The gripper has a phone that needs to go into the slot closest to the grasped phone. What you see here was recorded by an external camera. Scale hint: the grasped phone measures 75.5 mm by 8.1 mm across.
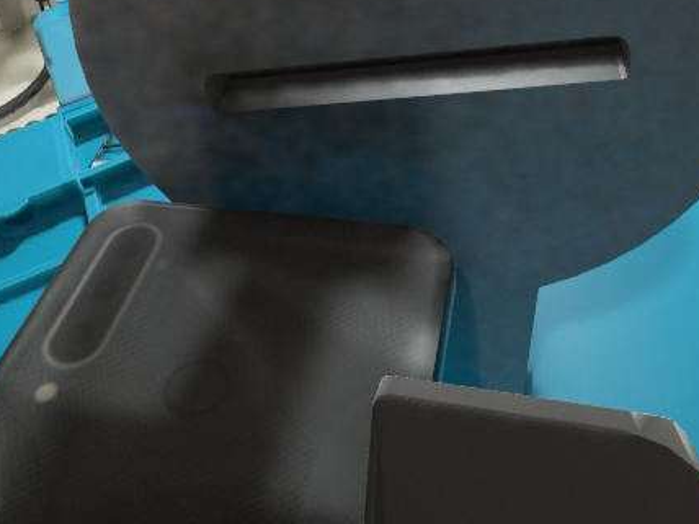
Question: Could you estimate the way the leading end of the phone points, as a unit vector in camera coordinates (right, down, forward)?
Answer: [0.21, -0.62, 0.76]
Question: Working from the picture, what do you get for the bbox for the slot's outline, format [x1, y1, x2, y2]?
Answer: [198, 33, 630, 113]
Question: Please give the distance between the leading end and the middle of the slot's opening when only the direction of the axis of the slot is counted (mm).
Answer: 4.5
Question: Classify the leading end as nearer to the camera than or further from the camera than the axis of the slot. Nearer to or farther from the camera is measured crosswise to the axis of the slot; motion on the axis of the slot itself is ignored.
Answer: further
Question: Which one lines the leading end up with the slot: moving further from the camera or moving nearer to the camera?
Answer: nearer
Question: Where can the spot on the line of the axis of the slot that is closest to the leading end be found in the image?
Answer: (403, 91)
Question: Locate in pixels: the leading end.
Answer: (276, 221)
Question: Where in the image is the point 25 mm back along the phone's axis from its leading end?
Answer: (237, 318)
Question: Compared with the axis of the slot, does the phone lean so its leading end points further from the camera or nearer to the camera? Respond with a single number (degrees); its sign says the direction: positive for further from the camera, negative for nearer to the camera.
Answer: -1
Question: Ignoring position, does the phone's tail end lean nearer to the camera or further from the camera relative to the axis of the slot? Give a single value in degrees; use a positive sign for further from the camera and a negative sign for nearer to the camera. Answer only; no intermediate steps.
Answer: 1
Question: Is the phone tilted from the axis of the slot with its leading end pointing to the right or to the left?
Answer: right
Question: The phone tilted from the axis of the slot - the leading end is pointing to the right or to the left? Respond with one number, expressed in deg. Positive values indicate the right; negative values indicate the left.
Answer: 5
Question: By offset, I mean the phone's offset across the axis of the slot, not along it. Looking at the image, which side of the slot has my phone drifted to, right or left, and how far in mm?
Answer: Left, 17.8 mm
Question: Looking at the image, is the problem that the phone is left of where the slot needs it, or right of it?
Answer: It's left of it.
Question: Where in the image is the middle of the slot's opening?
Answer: (405, 76)
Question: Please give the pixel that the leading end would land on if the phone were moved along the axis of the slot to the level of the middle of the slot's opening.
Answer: (281, 205)
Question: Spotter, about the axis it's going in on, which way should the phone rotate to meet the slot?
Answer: Counterclockwise
